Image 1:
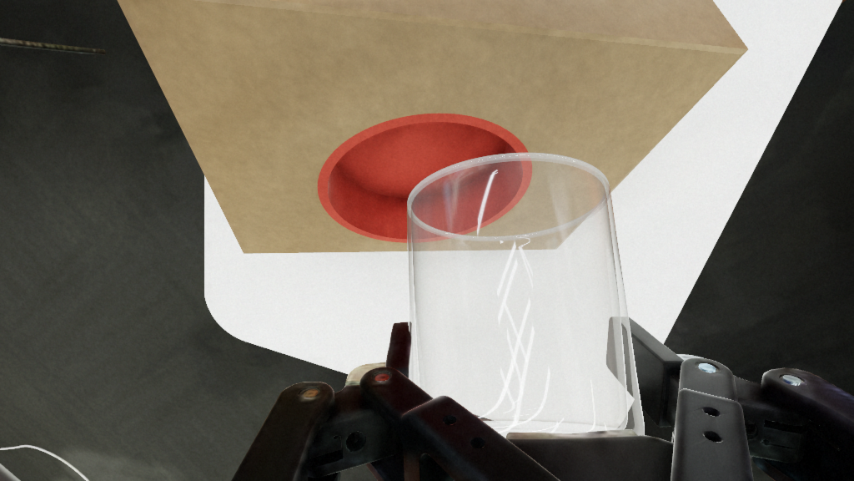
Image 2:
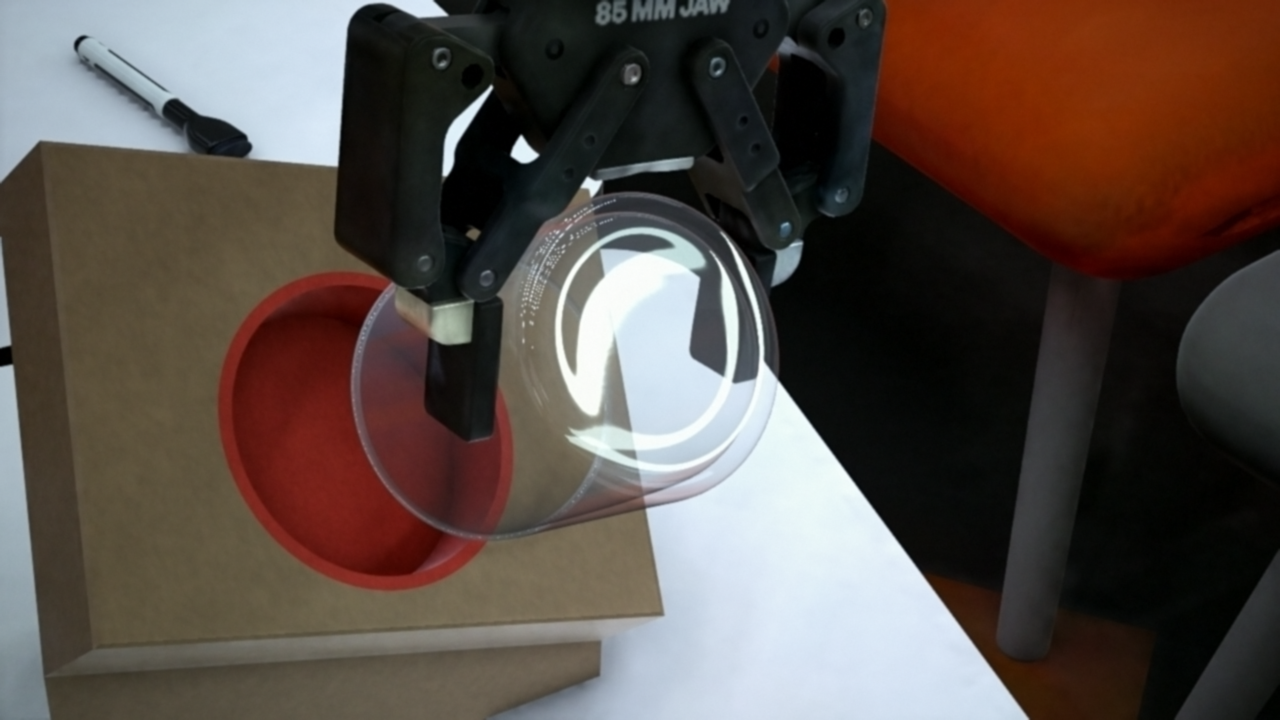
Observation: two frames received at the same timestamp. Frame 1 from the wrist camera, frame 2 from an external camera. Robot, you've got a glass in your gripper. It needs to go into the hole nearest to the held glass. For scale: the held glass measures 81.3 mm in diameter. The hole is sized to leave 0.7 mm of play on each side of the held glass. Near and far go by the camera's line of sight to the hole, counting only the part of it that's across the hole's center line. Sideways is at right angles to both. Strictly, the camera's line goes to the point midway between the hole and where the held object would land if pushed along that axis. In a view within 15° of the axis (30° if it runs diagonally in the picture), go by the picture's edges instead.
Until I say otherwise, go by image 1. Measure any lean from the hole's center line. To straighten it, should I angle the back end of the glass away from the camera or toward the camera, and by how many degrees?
Toward the camera, 8 degrees
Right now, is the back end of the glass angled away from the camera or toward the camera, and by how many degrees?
Away from the camera, 8 degrees
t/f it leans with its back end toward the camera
false
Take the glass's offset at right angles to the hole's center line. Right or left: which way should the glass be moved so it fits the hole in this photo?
left
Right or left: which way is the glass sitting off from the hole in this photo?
right
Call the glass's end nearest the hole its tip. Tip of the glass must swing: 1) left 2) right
1
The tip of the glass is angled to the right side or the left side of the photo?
It is angled to the right side.
